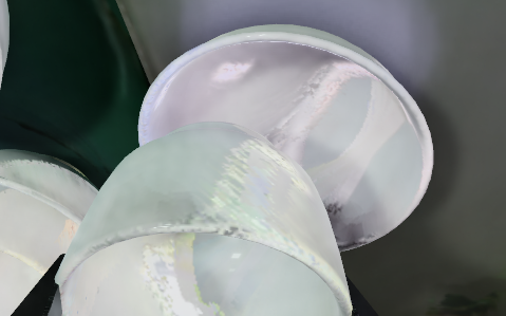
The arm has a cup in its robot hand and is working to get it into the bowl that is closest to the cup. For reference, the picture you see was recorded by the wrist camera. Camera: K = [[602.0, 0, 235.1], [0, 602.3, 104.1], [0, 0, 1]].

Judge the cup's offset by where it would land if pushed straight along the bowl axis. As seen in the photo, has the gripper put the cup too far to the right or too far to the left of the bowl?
It has put it too far to the left.

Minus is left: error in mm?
-17 mm

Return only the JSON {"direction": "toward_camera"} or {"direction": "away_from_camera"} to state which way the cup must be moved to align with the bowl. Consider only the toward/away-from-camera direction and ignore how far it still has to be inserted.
{"direction": "toward_camera"}

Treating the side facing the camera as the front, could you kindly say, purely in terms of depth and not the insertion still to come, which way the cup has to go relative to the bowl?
Toward the front

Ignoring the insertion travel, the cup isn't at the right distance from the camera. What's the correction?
Bring it closer to the camera.

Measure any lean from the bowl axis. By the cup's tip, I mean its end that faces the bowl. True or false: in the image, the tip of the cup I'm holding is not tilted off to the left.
False

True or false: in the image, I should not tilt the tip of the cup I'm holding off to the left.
True

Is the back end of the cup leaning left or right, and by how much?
Right, 8°
